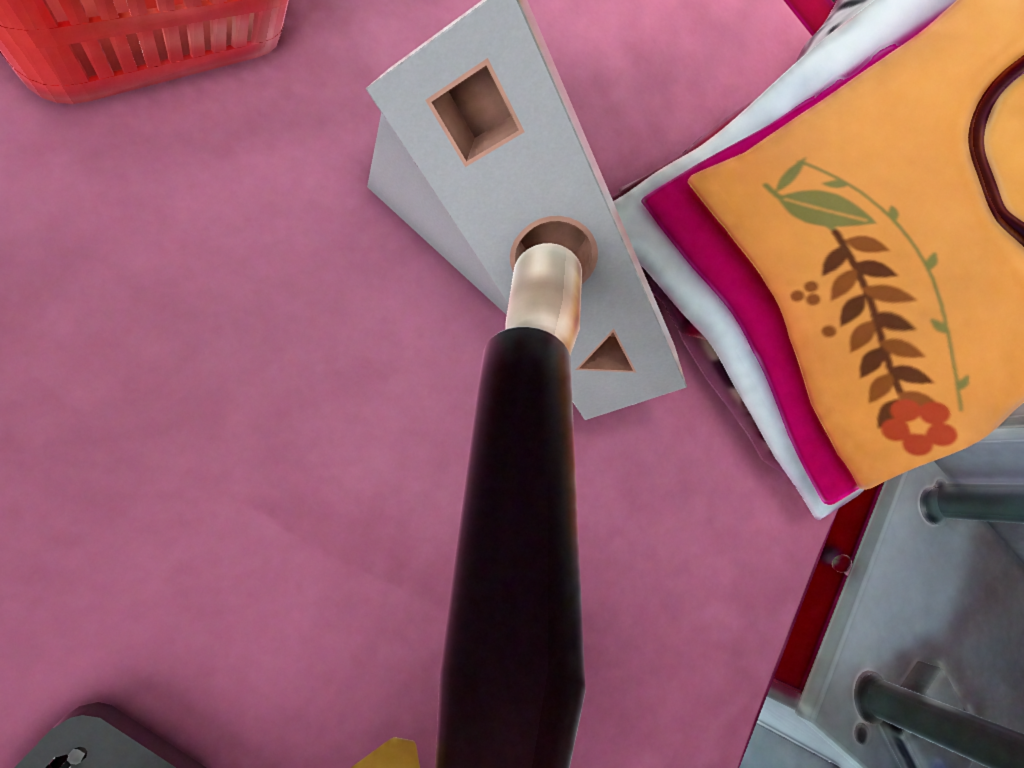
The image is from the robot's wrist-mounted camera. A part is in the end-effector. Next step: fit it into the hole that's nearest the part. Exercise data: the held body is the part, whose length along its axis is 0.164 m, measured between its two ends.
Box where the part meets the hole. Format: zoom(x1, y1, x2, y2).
zoom(270, 170, 670, 570)
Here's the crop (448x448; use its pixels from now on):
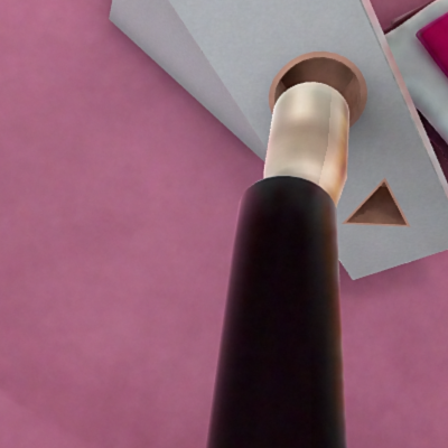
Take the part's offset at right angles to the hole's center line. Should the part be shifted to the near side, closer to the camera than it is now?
No
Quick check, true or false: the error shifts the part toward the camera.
True
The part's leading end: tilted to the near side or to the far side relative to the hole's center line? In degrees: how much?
2 degrees to the near side
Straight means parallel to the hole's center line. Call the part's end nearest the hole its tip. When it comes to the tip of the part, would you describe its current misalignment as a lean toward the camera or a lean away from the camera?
Toward
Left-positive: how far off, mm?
2.2 mm
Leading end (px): x=310, y=114
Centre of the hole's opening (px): x=317, y=98
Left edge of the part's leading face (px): x=273, y=114
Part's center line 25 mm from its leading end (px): x=309, y=162
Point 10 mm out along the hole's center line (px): x=317, y=113
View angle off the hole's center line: 28 degrees
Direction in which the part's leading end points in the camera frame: [0.06, -0.70, 0.71]
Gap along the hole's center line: 0.0157 m
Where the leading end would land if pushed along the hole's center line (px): x=310, y=89
